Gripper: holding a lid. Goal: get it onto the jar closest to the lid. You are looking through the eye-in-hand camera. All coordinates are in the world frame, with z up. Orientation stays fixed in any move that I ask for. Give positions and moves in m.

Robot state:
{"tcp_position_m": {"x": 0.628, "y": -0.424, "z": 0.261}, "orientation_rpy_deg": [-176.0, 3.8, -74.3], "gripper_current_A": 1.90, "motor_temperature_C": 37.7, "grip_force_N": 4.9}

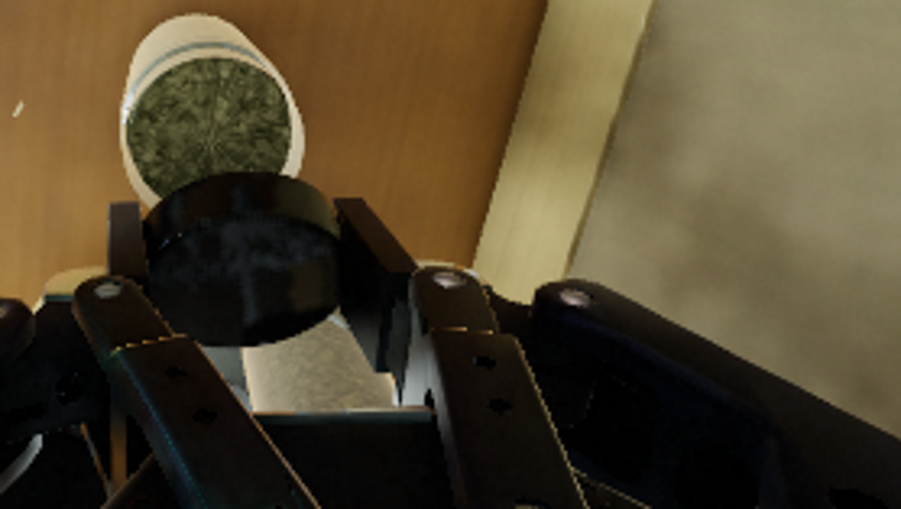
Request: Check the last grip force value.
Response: 4.9 N
